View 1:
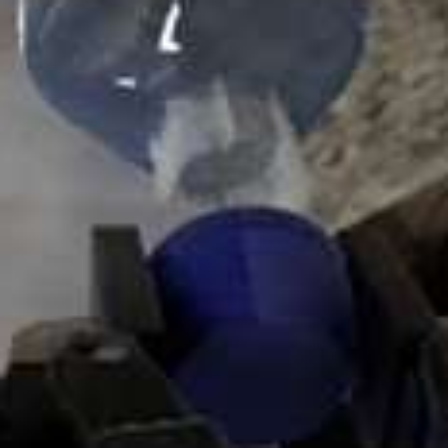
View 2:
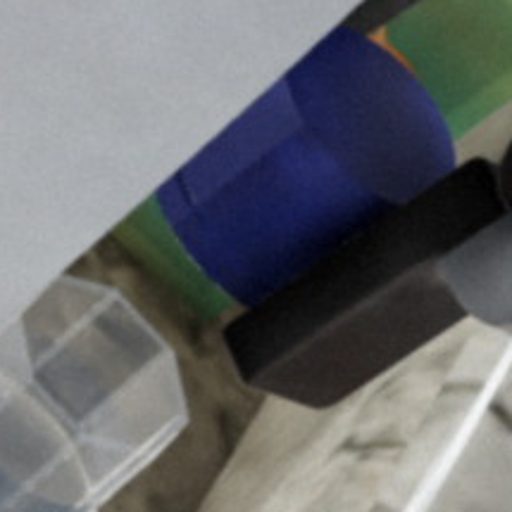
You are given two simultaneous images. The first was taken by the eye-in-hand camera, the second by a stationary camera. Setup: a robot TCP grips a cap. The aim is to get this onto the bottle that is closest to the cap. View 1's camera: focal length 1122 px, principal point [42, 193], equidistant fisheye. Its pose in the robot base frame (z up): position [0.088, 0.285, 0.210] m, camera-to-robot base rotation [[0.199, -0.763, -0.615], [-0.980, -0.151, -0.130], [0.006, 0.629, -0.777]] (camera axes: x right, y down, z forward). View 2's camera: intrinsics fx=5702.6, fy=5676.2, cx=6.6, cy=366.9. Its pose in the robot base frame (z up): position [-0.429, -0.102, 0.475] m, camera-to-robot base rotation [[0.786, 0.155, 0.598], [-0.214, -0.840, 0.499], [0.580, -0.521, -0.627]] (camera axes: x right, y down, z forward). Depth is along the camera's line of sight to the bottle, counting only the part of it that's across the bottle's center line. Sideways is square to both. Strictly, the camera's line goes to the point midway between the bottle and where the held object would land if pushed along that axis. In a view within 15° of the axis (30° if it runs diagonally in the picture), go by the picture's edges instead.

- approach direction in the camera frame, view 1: [-0.01, -0.63, 0.78]
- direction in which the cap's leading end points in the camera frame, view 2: [-0.61, 0.53, 0.59]
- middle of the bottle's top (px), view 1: [236, 194]
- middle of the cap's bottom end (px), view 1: [240, 285]
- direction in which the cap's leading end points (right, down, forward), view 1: [0.01, -0.60, 0.80]
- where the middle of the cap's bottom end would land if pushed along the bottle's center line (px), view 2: [113, 339]
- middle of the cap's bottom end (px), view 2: [250, 219]
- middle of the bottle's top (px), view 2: [100, 364]
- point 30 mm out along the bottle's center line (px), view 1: [263, 320]
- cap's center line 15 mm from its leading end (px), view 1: [254, 356]
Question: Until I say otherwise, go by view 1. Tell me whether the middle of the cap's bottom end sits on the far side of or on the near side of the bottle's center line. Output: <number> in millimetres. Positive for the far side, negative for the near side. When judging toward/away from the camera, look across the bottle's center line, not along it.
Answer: -4.7
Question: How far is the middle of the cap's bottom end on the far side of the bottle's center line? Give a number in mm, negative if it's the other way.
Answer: -4.7
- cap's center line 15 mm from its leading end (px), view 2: [334, 146]
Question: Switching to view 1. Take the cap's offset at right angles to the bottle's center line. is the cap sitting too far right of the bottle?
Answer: no
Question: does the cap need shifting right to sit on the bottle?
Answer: yes
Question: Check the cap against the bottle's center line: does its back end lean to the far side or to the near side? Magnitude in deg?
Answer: near side, 3°
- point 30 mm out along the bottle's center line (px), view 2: [256, 227]
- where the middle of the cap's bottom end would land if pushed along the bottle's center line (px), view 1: [218, 176]
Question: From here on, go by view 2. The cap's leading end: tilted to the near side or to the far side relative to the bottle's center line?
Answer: near side
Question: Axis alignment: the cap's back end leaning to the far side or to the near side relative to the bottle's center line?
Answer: far side
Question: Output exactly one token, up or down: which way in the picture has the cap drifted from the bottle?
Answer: up
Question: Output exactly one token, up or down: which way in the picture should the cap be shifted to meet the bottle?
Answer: down
